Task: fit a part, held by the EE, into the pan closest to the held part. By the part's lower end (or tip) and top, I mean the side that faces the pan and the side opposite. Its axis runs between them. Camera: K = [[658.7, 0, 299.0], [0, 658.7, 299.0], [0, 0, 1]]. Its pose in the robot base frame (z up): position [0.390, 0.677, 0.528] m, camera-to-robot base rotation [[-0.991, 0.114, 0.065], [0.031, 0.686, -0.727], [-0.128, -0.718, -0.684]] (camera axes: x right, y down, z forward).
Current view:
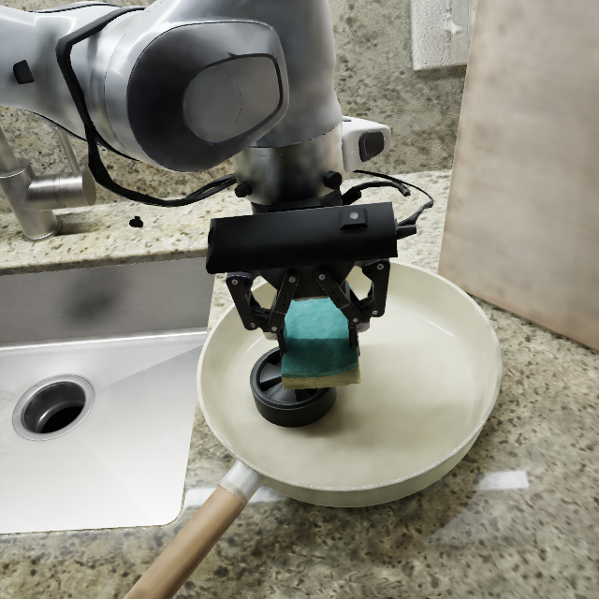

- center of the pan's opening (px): [345, 354]
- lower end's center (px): [321, 341]
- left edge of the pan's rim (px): [200, 374]
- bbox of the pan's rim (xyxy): [200, 259, 498, 485]
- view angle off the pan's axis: 42 degrees
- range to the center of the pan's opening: 63.1 cm
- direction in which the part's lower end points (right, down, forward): [0.13, 0.72, 0.68]
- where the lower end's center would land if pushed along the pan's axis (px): [321, 343]
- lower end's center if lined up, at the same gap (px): [345, 353]
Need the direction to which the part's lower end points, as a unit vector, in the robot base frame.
[-0.01, 0.00, -1.00]
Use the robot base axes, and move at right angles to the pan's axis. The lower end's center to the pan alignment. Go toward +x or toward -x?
-x
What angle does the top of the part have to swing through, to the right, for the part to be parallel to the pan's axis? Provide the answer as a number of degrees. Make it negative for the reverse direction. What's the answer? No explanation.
0
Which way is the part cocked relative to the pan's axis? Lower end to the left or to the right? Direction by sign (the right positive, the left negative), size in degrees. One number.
0
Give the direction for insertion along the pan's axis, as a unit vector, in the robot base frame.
[0.00, 0.00, -1.00]
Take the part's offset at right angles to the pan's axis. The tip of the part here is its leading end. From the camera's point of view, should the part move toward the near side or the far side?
Toward the near side.
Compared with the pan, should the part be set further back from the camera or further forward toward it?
Further forward
